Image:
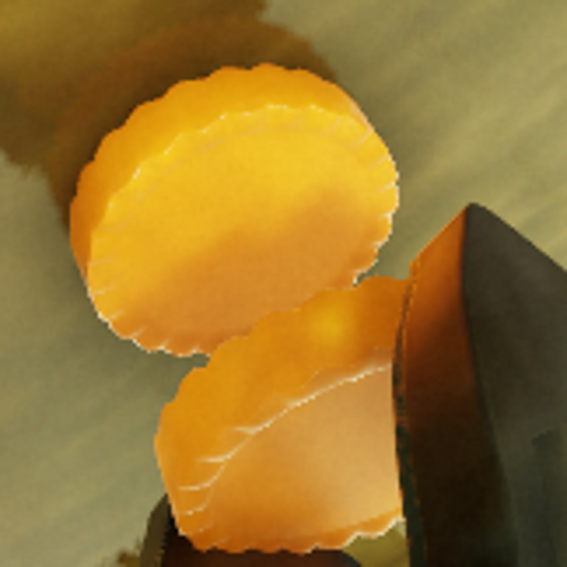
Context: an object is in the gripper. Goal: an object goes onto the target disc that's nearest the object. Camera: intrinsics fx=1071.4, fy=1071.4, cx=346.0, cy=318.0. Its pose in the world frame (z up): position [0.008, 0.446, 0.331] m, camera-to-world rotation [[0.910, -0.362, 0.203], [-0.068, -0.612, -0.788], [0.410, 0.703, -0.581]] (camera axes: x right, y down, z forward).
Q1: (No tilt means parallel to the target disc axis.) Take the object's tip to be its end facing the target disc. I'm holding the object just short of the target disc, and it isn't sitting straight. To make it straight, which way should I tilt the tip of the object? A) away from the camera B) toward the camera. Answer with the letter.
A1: A
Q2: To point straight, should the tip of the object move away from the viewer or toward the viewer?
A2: away
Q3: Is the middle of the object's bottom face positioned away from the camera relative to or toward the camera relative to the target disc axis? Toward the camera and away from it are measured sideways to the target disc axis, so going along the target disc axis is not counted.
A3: toward
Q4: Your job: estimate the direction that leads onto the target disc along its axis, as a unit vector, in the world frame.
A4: [0.00, 0.00, -1.00]
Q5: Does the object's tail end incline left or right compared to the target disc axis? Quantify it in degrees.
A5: left, 5°
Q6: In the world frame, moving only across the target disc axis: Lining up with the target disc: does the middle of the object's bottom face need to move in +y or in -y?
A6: -y
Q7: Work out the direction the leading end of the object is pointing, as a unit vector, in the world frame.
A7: [0.07, 0.08, -0.99]
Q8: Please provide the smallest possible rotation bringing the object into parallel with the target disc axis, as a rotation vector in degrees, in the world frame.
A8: [-5, 4, 0]
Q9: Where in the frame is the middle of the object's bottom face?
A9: [339, 394]
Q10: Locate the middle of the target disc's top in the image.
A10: [251, 244]
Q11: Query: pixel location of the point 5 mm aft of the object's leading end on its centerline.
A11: [360, 443]
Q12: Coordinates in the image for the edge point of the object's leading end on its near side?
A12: [287, 301]
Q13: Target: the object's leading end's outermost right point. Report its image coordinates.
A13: [511, 316]
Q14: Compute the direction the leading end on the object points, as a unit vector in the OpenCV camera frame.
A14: [-0.35, -0.77, 0.53]
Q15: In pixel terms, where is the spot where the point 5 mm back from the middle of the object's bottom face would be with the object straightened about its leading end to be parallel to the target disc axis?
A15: [364, 439]
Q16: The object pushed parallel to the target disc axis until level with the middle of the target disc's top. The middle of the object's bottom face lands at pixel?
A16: [251, 233]
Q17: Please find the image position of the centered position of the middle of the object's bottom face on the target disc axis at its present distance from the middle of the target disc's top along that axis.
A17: [338, 405]
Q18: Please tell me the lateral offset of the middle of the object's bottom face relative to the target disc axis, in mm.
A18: 1.5 mm
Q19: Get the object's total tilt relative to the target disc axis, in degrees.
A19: 6°
